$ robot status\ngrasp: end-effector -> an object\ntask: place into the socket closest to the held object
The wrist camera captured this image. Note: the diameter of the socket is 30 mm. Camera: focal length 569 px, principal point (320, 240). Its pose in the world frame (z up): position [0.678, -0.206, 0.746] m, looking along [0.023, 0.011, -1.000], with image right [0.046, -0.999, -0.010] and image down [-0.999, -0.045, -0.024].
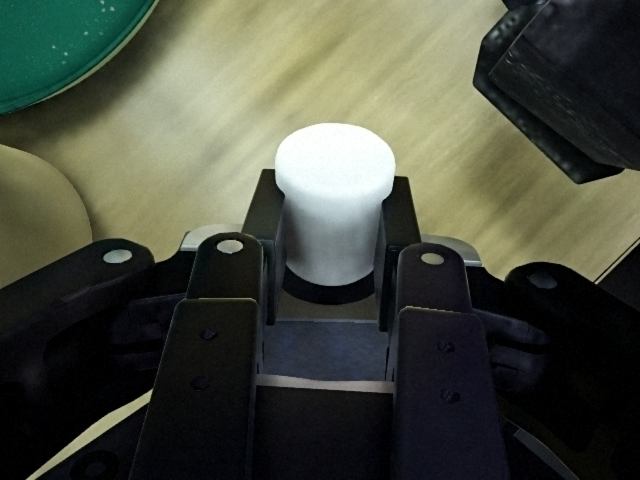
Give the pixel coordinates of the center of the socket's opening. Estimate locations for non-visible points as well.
(328, 274)
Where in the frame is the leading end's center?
(330, 252)
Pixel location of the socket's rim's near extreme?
(326, 305)
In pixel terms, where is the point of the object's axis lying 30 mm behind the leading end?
(335, 161)
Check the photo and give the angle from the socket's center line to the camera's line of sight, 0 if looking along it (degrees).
58°
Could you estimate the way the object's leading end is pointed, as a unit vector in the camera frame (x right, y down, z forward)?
[-0.02, 0.71, 0.70]
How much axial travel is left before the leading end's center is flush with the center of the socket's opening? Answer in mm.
10 mm
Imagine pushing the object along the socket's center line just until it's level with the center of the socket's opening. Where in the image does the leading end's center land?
(328, 283)
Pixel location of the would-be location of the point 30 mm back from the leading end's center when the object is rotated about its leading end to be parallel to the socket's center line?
(335, 144)
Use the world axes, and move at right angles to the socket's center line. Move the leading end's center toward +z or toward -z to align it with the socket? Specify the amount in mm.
-z, 4 mm
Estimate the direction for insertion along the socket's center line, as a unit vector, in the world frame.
[-0.87, 0.00, -0.50]
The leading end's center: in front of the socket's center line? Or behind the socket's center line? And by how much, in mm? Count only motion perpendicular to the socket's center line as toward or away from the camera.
in front, 5 mm
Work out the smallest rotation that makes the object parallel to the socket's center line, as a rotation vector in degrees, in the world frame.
[0, 16, 0]
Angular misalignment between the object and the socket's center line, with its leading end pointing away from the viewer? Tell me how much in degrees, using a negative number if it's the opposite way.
+16
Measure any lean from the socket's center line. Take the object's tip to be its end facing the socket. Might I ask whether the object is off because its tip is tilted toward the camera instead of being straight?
No
